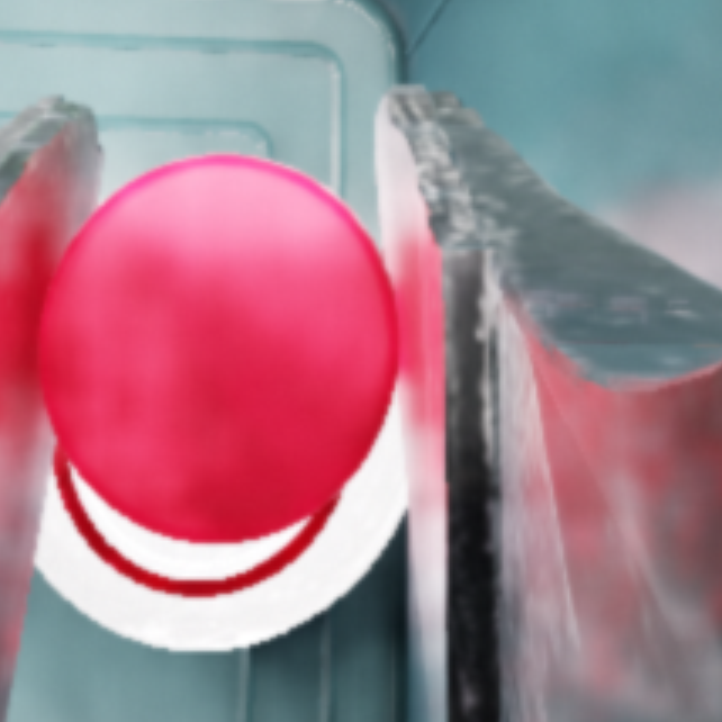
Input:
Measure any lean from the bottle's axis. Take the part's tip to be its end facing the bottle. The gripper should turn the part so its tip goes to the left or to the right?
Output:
So the tip goes to the left.

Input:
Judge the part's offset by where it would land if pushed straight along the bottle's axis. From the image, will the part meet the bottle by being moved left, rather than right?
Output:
Yes

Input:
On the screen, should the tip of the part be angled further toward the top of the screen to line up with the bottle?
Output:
No

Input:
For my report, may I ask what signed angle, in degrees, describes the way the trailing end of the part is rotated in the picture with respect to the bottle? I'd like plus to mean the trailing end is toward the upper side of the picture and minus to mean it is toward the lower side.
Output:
-4°

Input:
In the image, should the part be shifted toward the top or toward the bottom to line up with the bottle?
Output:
Toward the bottom

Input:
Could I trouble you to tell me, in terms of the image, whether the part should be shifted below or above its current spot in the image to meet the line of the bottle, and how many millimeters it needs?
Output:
Below, 8.7 mm
